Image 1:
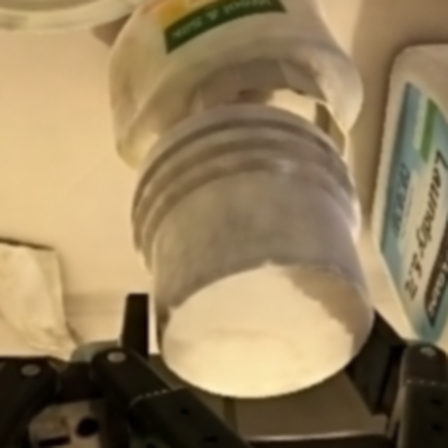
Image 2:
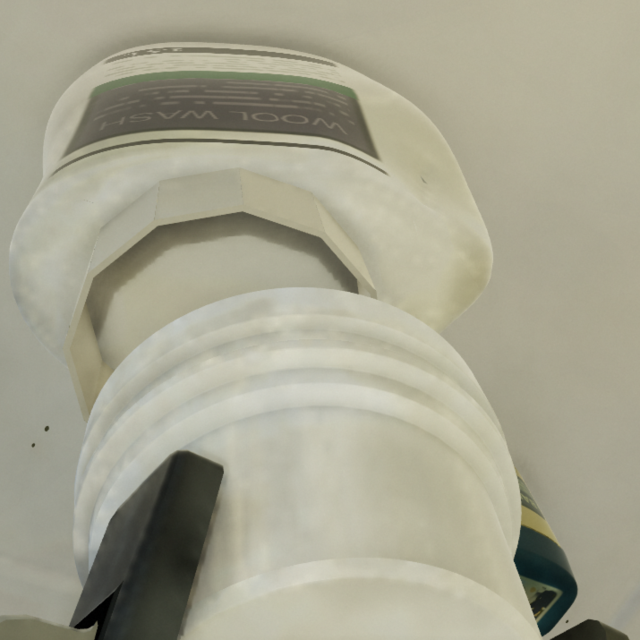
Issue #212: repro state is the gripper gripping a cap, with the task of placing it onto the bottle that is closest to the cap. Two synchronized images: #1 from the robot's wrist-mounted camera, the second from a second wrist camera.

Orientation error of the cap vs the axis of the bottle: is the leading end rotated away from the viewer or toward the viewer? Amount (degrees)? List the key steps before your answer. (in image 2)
Leading end at (293,463)
30 mm back along its center line: (308,573)
If it were straight, that would be at (309,574)
The difference has a component of 0.8 px toward the viewer
At about 5.09 px/mm, that's 0.8 / 5.09 = 0.2 mm
Its tail end leans asin(0.2 / 30) = 0° that way
Answer: 0°
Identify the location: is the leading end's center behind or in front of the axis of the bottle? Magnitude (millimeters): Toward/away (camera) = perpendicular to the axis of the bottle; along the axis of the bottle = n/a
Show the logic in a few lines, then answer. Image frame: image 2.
Image 2: leading end at (293,463), bottle at (230,356)
Image 1: leading end at (242,196), bottle at (269,161)
Let g be the gap along the axis, d the offset away from image 2's camera, and s the offset to the right in image 2
s ≈ 10.4 mm
In image 2 it looks 20.1 mm out along the axis: 0.47 g + 0.88 d - 0.05 s = 20.1
In image 1 it looks 9.1 mm out along the axis: 0.57 g - 0.8 d + 0.19 s = 9.1
Solving: g = 25.9 mm, d = 9.6 mm
Answer: Behind, 9.6 mm
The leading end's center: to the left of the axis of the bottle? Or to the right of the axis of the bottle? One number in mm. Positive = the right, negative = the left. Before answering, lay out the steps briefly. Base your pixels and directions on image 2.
Leading end at (293,463), bottle at (230,356)
Gap along the axis ≈ 26.2 mm
Pushed straight on, it lands at (284,391)
Its miss has a component of 50.5 px to the right
Scale that way ≈ 4.87 px/mm
Offset = 50.5 / 4.87 = 10.4 mm
Answer: 10.4
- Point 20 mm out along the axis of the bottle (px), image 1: (277,192)
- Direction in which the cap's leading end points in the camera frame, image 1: [0.01, -0.70, 0.72]
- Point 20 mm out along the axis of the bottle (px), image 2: (232,407)
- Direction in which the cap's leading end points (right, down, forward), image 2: [-0.14, -0.39, 0.91]
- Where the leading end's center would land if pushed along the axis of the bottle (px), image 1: (234,155)
